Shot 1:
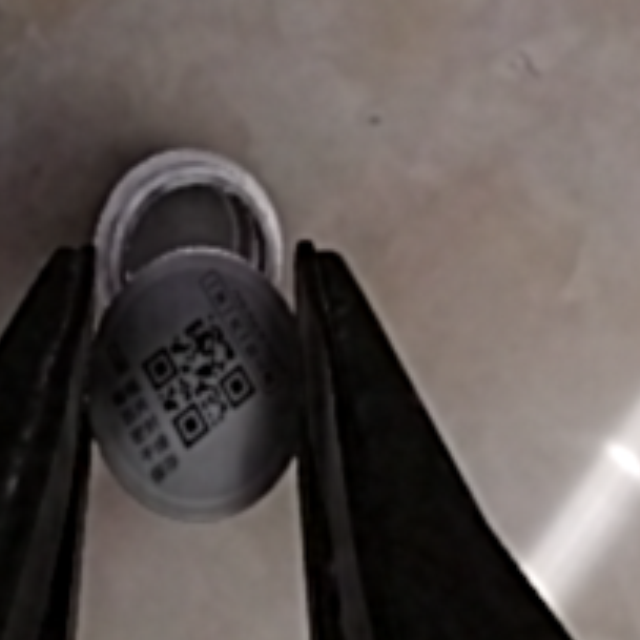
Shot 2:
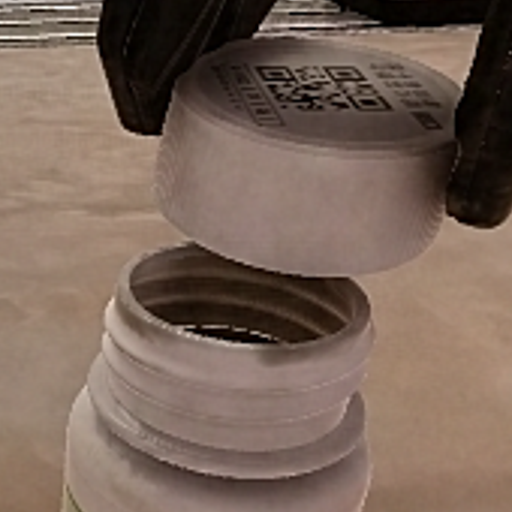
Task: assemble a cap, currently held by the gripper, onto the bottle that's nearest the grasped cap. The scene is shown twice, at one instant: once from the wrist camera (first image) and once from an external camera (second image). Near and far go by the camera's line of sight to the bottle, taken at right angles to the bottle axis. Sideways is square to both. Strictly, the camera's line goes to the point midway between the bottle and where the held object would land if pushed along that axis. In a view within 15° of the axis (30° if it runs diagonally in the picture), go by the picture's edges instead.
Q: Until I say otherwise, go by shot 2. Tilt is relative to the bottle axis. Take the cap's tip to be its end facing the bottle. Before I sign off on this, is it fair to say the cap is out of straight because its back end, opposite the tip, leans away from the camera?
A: No

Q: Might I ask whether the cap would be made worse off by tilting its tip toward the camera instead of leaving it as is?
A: No

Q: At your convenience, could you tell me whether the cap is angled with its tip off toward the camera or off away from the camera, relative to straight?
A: Away

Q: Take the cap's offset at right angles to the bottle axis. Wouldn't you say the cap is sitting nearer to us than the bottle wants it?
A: No

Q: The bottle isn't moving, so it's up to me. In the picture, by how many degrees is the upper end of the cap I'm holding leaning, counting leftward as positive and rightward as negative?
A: -4°

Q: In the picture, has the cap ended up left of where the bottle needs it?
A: No
